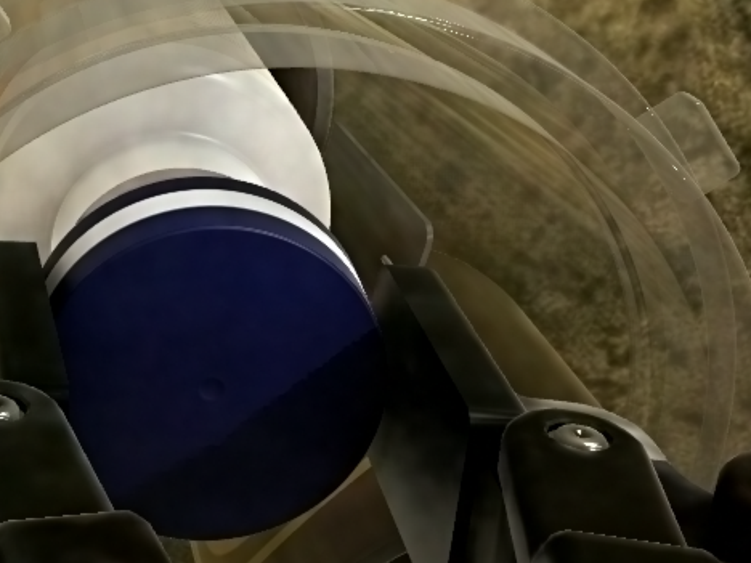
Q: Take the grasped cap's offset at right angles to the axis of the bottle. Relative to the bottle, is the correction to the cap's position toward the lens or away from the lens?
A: Away from the lens
